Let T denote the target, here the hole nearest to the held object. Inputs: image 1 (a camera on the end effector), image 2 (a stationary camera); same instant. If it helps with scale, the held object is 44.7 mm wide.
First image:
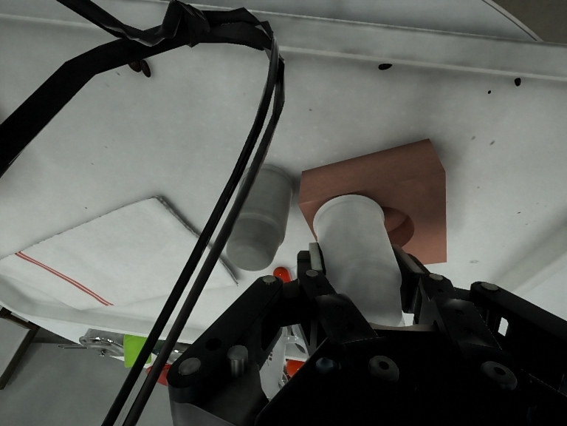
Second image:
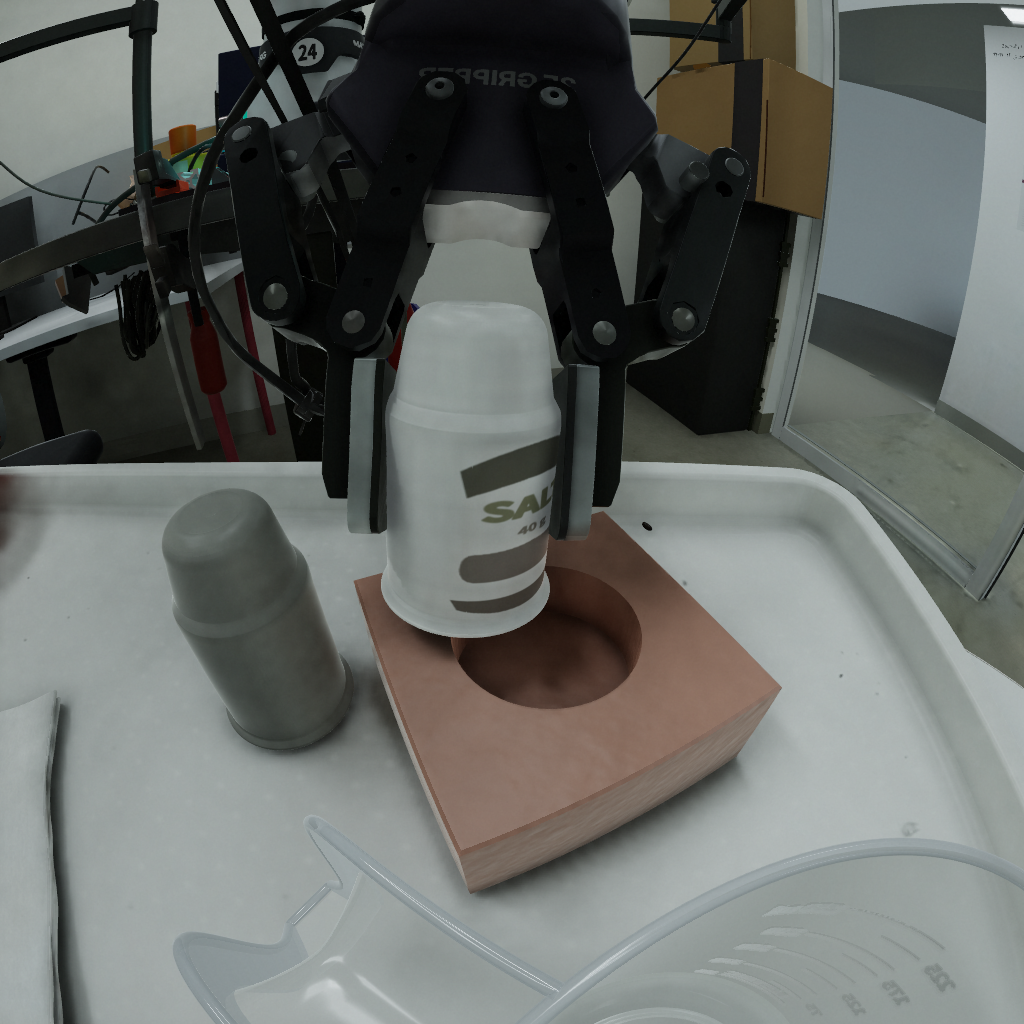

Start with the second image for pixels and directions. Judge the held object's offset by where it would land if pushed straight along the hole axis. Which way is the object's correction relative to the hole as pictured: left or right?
Right
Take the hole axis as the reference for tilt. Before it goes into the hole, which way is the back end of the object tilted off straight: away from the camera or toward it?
The back end is tilted 7° away from the camera.
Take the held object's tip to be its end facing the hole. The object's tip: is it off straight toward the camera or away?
Toward, by 7°.
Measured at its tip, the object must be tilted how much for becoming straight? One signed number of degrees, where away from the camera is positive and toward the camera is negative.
+7°
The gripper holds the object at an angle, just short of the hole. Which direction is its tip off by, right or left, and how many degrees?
Left, 4 degrees
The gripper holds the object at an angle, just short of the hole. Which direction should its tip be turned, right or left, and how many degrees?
Right, 4 degrees
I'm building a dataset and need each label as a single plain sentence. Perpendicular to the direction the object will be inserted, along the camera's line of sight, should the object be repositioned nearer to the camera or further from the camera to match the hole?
It should be repositioned nearer to the camera.
